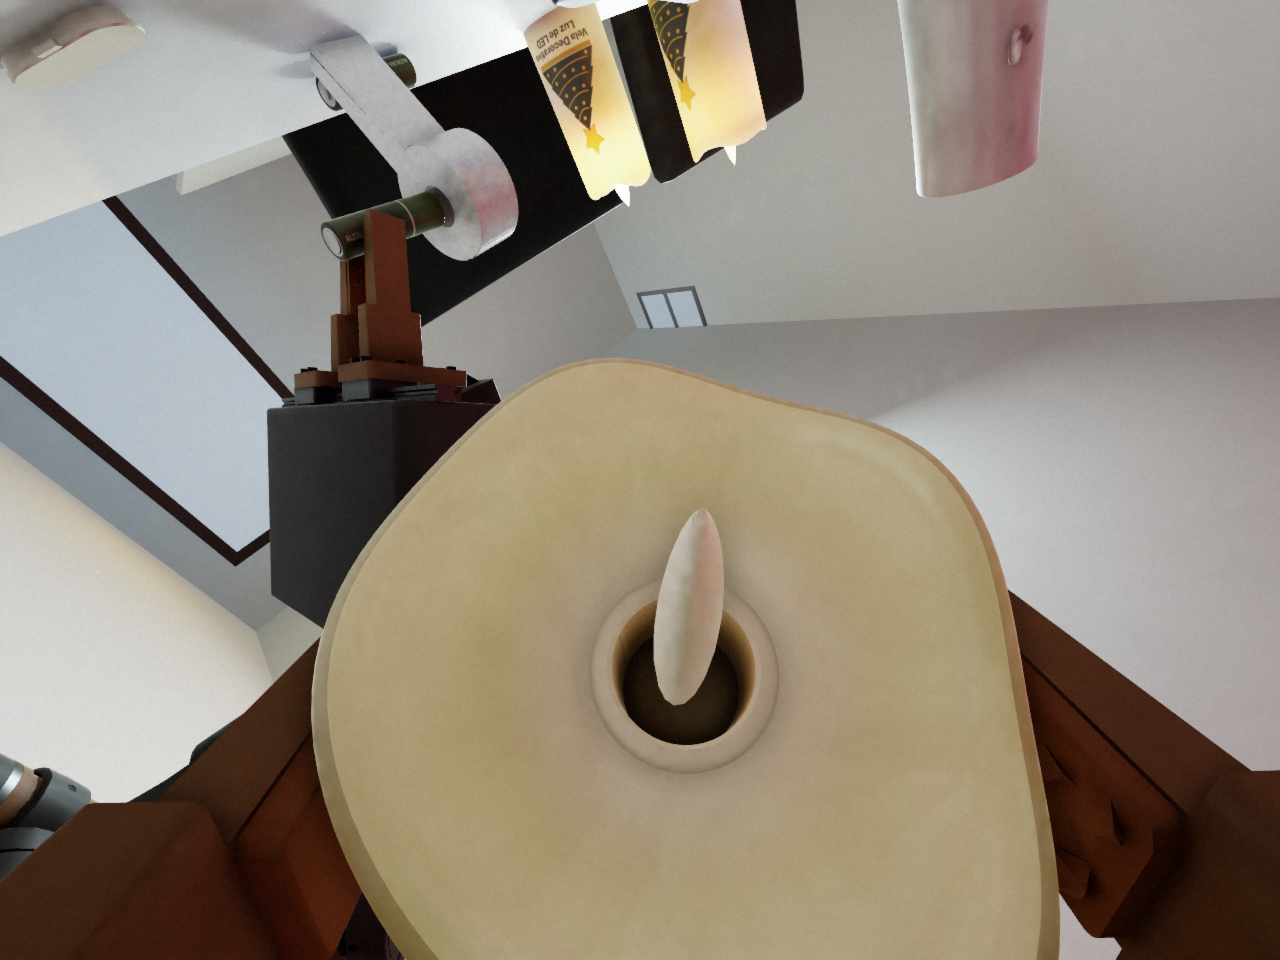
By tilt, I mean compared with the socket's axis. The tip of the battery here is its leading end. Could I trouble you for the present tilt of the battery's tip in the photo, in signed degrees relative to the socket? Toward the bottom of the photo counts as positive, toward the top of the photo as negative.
+6°

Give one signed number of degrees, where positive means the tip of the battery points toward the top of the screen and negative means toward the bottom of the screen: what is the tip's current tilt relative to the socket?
-6

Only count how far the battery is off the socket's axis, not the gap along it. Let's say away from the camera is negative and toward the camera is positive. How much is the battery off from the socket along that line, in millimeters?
+2.7 mm

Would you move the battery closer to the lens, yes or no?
No
